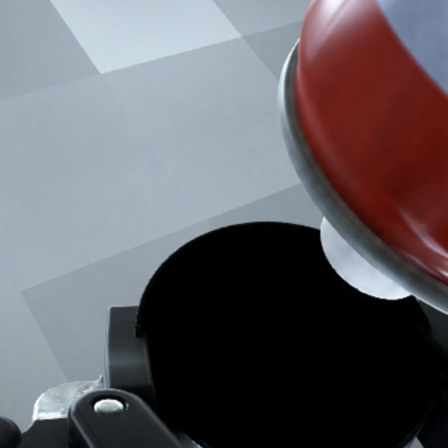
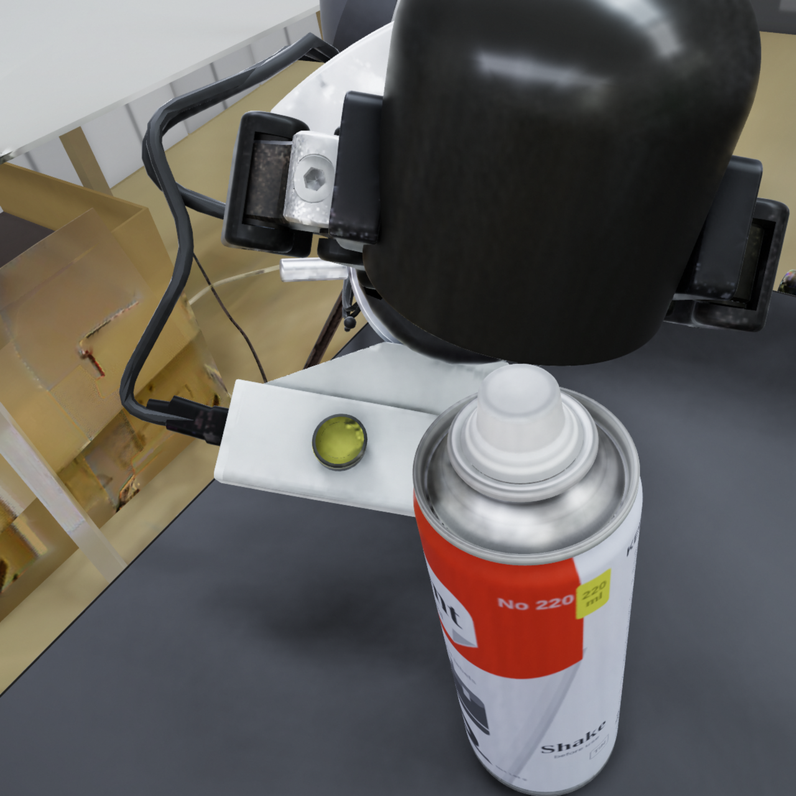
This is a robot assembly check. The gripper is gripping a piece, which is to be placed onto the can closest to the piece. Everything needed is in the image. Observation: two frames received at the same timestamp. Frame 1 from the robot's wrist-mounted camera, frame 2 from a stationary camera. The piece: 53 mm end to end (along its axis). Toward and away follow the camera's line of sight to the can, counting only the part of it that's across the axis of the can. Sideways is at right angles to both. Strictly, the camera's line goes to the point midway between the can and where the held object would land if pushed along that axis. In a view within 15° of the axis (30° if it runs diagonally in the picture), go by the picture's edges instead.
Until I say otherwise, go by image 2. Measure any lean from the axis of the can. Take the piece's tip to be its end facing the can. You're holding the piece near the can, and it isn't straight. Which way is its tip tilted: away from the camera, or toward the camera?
toward
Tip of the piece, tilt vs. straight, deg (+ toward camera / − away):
6°
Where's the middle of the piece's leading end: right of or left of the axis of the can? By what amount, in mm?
0.5 mm right
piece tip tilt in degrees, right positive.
-16
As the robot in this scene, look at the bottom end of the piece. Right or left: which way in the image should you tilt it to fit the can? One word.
right
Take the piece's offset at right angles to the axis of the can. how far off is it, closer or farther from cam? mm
closer, 1.5 mm
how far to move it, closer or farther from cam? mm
farther, 1.5 mm
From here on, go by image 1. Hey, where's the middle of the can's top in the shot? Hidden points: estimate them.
(371, 251)
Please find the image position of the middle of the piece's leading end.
(283, 334)
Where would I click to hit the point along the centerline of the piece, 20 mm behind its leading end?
(269, 390)
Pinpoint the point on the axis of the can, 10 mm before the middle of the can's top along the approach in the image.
(338, 283)
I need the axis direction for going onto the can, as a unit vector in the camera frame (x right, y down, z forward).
[0.23, -0.58, -0.78]
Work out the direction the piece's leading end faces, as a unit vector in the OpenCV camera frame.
[-0.05, -0.69, -0.73]
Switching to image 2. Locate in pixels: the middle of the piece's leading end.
(513, 270)
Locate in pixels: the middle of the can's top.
(518, 390)
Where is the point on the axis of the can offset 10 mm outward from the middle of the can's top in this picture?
(516, 354)
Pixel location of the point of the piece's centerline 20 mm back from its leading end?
(542, 161)
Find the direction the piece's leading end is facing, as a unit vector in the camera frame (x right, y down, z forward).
[-0.13, 0.75, 0.65]
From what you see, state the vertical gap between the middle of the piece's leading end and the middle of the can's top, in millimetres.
31.4
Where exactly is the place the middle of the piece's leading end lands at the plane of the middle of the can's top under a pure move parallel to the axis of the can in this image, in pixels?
(521, 395)
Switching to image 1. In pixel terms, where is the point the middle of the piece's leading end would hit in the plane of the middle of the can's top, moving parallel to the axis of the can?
(372, 243)
